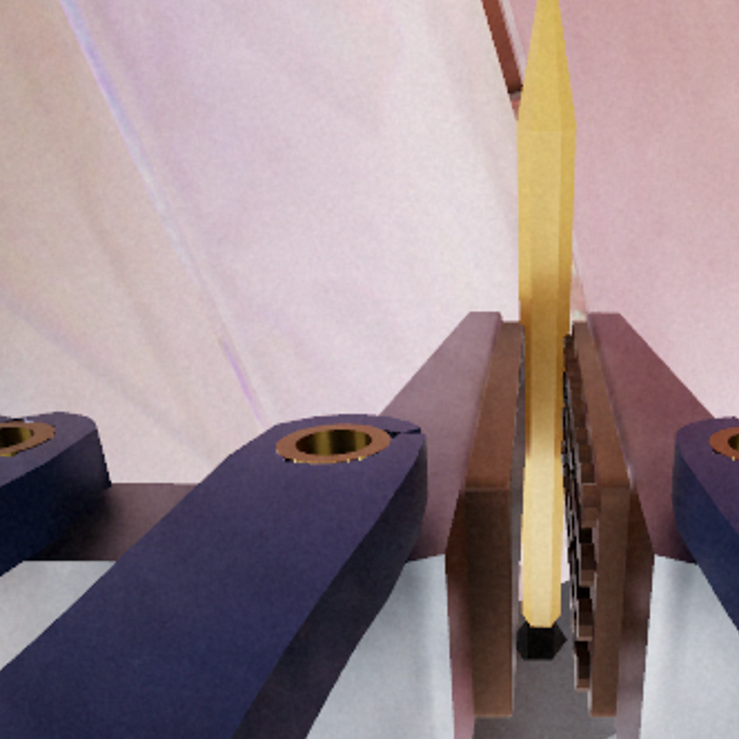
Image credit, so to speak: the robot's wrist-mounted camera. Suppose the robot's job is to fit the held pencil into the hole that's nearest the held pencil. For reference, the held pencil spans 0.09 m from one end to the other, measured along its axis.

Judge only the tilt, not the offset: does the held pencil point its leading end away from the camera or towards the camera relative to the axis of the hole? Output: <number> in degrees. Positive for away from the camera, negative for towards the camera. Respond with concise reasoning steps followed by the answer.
If it were straight, the held pencil would be seen about 36° from end-on
It's seen about 43° from end-on
Its rear end leans 43 - 36 = 7° away from the camera, so its leading end points towards the camera
Final answer: -7
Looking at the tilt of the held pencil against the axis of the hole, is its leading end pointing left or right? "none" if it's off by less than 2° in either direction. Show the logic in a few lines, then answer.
Leading end at [541, 614]
50 mm back along its center line: [544, 345]
If it were straight, that would be at [538, 374]
The difference has a component of 5.9 px right
At about 7.96 px/mm, that's 5.9 / 7.96 = 0.7 mm
Its rear end leans asin(0.7 / 50) = 1° that way, so its leading end points left
Final answer: none
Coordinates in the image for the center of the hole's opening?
[539, 639]
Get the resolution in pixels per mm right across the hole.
5.6
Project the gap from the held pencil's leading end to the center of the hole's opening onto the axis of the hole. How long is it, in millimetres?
7.4 mm
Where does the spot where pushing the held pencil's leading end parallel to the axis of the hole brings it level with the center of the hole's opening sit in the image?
[541, 639]
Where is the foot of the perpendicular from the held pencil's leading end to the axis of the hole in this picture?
[538, 614]
